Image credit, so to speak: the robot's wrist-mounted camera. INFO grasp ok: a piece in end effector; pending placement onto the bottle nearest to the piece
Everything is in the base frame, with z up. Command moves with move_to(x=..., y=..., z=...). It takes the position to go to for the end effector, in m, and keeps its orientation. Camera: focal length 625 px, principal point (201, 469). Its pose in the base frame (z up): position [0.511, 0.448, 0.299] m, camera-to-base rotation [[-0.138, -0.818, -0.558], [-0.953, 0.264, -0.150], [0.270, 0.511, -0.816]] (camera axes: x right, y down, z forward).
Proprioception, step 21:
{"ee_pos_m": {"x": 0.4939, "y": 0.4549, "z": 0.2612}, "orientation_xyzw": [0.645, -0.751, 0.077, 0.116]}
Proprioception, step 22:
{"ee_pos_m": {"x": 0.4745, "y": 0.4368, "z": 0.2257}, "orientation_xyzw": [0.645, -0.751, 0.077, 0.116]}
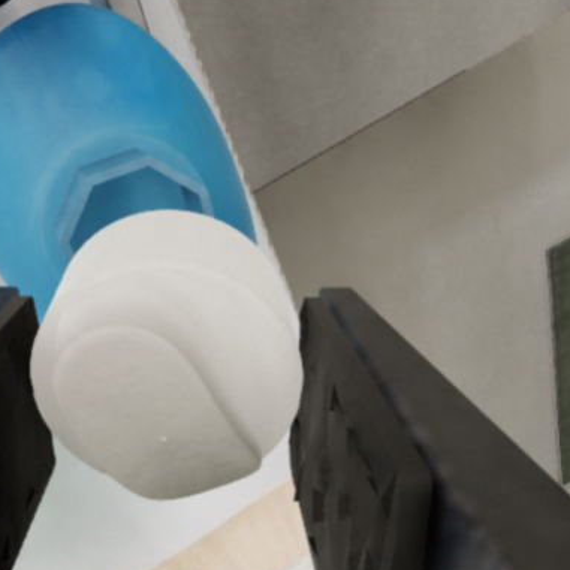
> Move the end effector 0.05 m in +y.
move_to(x=0.4745, y=0.4868, z=0.2257)
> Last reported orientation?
[0.645, -0.751, 0.077, 0.116]
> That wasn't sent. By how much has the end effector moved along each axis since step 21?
{"x": -0.0194, "y": -0.0181, "z": -0.0355}
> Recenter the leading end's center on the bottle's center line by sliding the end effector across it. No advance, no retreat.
move_to(x=0.4802, y=0.4353, z=0.2257)
